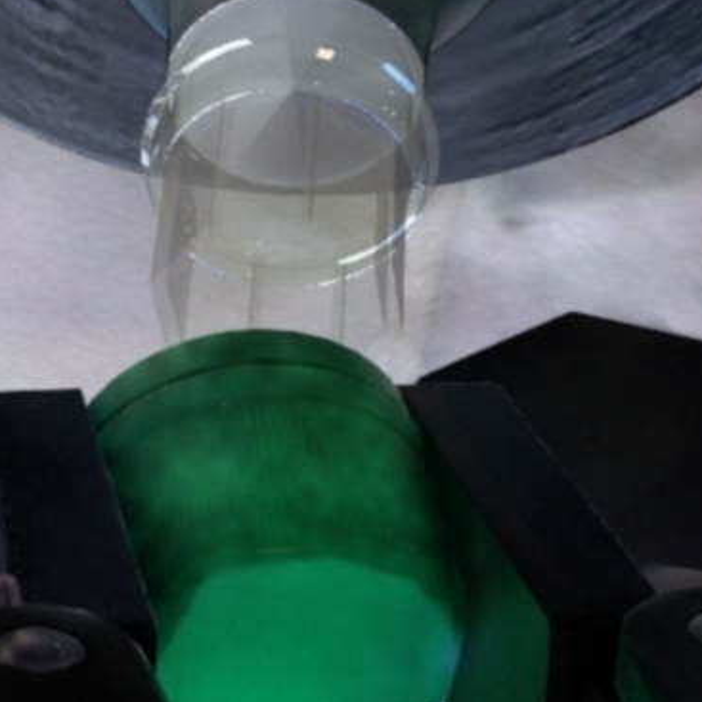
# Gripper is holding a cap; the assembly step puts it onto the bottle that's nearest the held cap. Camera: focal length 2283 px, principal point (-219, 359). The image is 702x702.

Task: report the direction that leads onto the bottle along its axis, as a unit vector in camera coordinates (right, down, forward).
[0.20, -0.70, 0.69]
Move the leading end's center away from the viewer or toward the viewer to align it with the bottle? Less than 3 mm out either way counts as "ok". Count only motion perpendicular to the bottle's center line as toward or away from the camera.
away
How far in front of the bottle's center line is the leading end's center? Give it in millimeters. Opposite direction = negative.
8.2
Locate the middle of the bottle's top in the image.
(275, 310)
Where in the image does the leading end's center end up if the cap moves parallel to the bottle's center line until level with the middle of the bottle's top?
(256, 234)
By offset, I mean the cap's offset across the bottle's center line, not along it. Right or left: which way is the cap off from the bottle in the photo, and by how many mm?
Left, 2.0 mm
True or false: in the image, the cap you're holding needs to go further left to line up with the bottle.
False
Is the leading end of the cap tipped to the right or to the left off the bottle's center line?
left
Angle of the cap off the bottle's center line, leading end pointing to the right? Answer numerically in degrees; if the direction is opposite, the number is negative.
-12
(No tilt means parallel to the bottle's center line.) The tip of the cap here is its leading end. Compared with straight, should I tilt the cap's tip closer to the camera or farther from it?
Closer to the camera.
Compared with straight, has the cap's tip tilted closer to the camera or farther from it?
Farther from the camera.
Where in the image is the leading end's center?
(236, 457)
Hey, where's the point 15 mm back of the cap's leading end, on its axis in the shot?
(269, 611)
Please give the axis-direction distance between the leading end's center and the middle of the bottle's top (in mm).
24.6
